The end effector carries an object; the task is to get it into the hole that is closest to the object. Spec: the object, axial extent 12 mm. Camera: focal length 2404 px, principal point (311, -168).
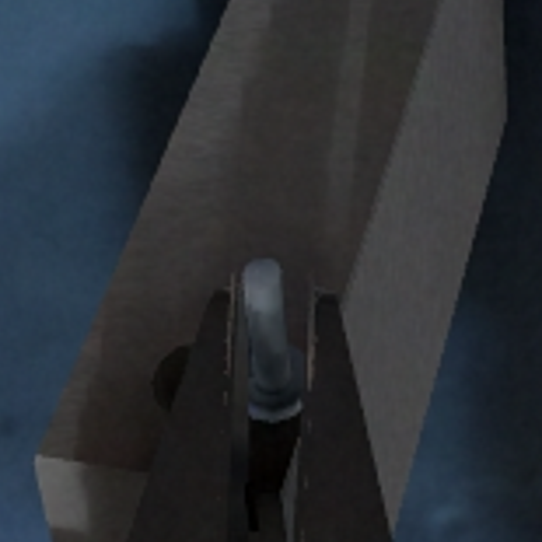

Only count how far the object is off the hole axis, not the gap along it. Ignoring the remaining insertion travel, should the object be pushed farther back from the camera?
Yes.
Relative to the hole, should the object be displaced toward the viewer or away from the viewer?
Away from the viewer
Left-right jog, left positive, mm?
4.0 mm
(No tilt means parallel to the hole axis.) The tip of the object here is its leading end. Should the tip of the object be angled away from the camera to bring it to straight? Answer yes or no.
no
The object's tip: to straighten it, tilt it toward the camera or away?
Toward, by 5°.
